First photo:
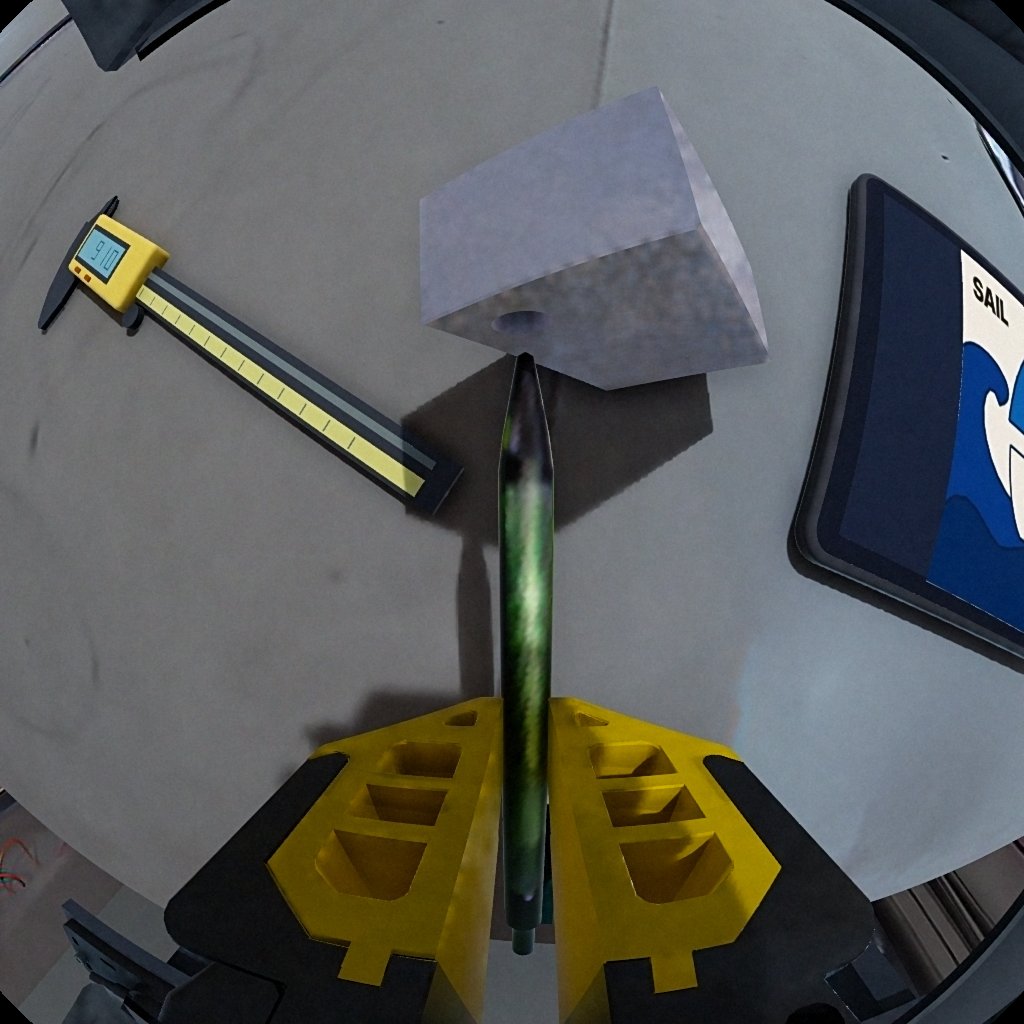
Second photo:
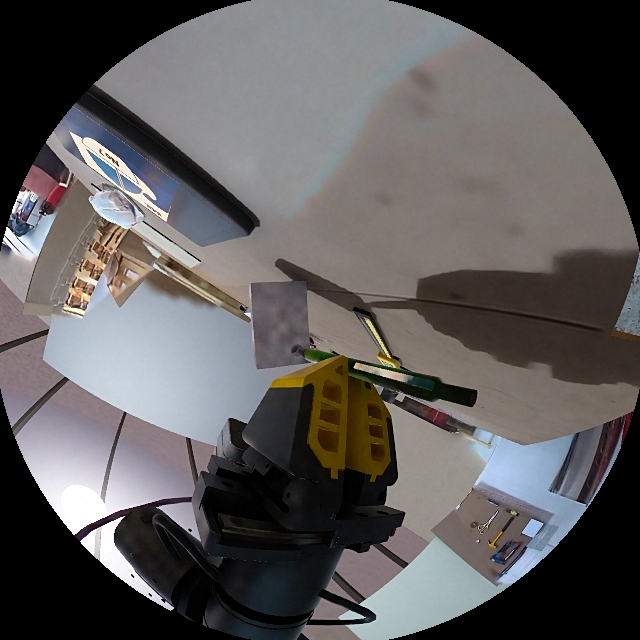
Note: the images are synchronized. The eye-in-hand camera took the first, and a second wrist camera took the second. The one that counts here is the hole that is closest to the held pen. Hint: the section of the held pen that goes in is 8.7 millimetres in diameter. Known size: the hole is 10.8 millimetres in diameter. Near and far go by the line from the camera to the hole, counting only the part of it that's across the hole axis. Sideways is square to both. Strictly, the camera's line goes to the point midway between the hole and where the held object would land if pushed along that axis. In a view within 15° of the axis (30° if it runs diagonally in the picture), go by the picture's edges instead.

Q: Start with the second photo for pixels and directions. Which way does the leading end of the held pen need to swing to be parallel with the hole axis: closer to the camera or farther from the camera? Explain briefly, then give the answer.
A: Leading end at (298, 351)
50 mm back along its center line: (327, 359)
If it were straight, that would be at (320, 363)
The difference has a component of 4.9 px farther from the camera
At about 1.41 px/mm, that's 4.9 / 1.41 = 3.5 mm
Its tail end leans asin(3.5 / 50) = 4° that way, so its leading end points closer to the camera
Answer: farther
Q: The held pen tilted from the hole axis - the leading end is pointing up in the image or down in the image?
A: down
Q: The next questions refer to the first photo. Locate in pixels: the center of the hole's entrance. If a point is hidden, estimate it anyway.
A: (521, 323)
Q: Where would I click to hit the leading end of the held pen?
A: (525, 351)
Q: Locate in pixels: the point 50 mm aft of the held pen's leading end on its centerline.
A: (526, 632)
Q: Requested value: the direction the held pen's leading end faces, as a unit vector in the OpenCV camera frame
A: [-0.01, -1.00, -0.09]
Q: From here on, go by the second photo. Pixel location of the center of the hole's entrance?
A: (297, 350)
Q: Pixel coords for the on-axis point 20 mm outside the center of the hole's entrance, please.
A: (303, 354)
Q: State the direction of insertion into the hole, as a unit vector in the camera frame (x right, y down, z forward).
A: [-0.36, -0.03, 0.93]
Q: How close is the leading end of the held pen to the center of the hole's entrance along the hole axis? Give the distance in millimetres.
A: 5.3 mm
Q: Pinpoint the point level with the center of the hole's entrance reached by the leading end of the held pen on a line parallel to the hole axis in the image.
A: (297, 350)
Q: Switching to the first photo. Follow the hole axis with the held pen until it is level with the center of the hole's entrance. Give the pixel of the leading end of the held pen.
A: (522, 323)
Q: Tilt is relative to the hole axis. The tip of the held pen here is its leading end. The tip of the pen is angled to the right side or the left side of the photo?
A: It is angled to the right side.
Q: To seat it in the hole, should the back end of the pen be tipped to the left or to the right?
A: right
